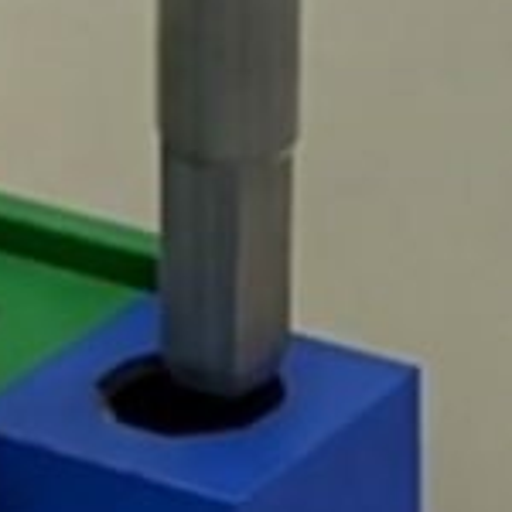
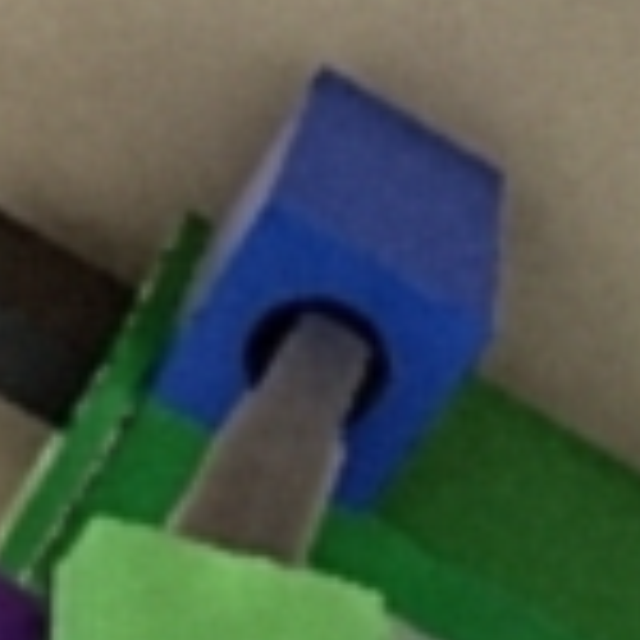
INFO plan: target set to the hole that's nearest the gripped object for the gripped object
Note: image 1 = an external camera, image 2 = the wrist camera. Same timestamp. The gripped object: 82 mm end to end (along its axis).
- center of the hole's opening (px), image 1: (189, 391)
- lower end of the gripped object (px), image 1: (224, 381)
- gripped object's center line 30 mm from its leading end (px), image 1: (227, 36)
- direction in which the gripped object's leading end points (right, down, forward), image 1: [-0.03, 0.92, 0.38]
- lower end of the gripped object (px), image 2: (325, 346)
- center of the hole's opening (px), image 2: (316, 364)
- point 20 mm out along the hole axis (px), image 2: (291, 455)
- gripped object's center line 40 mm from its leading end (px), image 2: (240, 536)
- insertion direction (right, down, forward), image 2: [0.15, -0.39, 0.91]
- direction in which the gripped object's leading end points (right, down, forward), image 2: [0.22, -0.36, 0.91]
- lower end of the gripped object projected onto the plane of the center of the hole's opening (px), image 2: (327, 340)
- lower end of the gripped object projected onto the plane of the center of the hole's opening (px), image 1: (224, 398)
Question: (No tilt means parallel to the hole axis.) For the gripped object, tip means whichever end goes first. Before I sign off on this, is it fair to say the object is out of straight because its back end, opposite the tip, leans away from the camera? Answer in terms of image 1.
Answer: Yes
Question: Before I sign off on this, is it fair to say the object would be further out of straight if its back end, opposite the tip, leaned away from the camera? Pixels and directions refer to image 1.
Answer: Yes
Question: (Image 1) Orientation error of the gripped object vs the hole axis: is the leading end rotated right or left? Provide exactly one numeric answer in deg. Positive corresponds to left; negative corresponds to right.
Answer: 2
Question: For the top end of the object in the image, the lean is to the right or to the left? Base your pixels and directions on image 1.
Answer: right
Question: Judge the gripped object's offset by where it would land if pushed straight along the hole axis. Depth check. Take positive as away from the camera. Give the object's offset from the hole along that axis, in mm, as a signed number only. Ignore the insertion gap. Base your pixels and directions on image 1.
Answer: -1.4
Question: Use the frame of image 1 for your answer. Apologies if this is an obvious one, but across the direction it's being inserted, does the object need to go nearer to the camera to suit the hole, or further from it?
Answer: further
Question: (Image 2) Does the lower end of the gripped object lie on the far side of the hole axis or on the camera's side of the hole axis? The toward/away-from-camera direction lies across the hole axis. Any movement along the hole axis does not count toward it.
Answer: camera's side
